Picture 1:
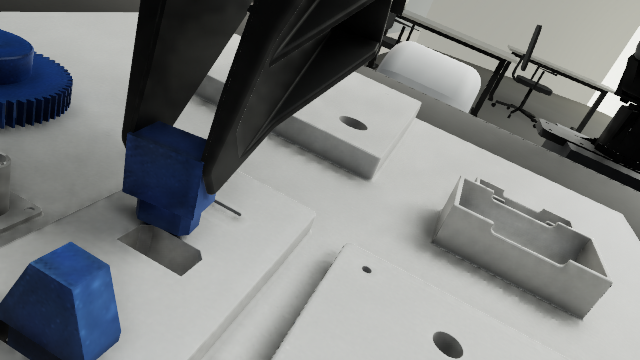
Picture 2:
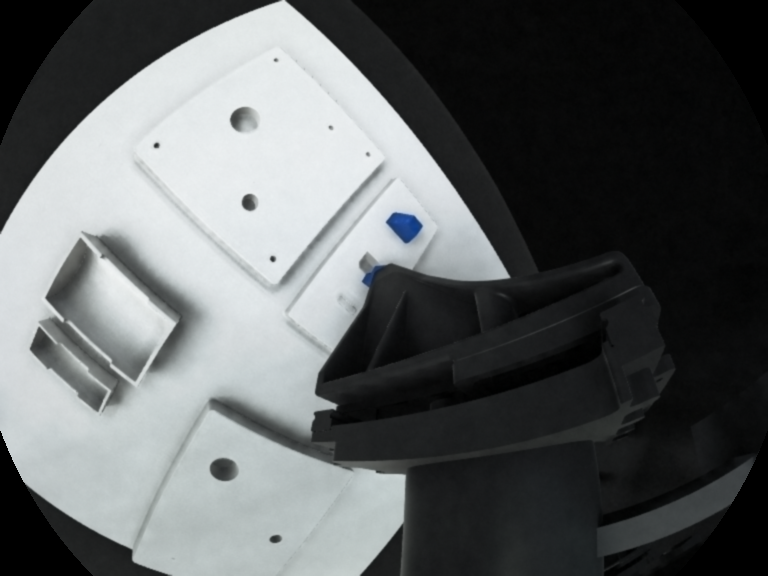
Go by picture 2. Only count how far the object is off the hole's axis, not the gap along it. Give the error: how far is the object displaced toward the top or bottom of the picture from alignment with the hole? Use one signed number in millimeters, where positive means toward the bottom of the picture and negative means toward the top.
+9.3 mm

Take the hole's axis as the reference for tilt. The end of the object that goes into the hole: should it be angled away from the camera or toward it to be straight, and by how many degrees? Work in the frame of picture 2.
Away from the camera, 3.7°

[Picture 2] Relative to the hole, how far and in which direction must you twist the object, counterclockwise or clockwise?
Twist it 5.5° clockwise.

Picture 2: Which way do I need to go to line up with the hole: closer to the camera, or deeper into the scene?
Deeper into the scene.

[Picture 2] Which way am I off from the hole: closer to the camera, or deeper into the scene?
Closer to the camera.

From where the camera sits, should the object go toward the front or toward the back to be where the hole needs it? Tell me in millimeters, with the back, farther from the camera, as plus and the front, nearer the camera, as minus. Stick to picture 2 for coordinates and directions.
+0.6 mm
